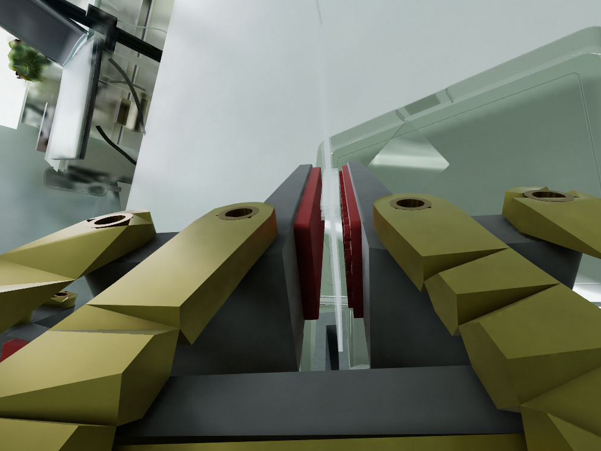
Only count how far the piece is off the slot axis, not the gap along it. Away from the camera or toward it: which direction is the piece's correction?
Toward the camera.
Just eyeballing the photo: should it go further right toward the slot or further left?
It should go further left.
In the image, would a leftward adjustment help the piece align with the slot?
Yes
